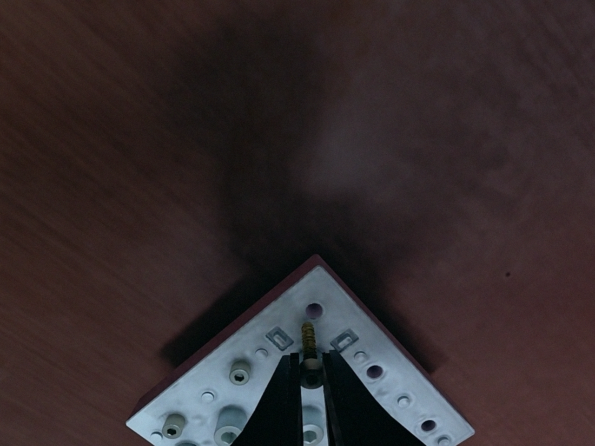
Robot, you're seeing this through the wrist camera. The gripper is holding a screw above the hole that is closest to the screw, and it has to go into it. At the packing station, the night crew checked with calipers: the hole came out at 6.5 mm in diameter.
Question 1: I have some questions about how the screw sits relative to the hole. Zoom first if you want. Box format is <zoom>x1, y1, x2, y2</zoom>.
<zoom>240, 280, 350, 390</zoom>
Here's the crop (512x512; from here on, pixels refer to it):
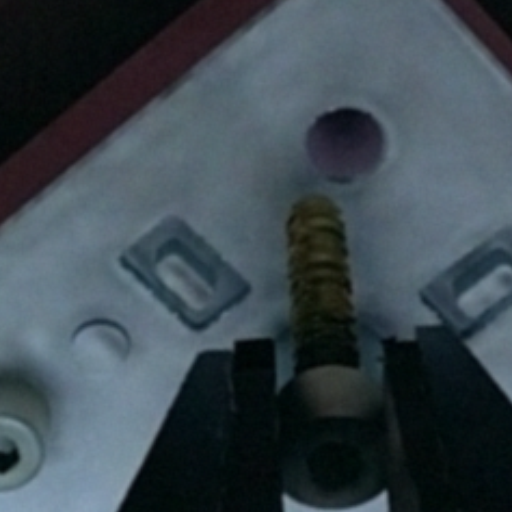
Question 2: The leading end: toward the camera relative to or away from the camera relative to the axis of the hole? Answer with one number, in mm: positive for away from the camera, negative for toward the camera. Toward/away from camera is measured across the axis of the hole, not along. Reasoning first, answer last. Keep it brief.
Leading end at (313, 211), hole at (345, 145)
Gap along the axis ≈ 1.9 mm
Pushed straight in, it lands at (312, 197)
Its miss has a component of 47.2 px away from the camera
Scale that way ≈ 10.48 px/mm
Offset = 47.2 / 10.48 = 4.5 mm
Answer: 4.5
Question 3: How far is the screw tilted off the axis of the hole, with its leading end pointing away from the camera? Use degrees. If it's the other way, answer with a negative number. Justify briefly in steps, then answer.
Leading end at (313, 211)
20 mm back along its center line: (330, 408)
If it were straight, that would be at (333, 391)
The difference has a component of 16.5 px away from the camera
At about 12.16 px/mm, that's 16.5 / 12.16 = 1.4 mm
Its back end leans asin(1.4 / 20) = 4° that way, so its leading end points toward the camera
Answer: -4
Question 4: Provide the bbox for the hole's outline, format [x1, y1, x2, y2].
[305, 110, 383, 179]
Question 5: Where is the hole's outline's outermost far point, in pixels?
(349, 179)
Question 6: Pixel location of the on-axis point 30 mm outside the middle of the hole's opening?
(389, 422)
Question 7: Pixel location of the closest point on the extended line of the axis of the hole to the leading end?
(347, 158)
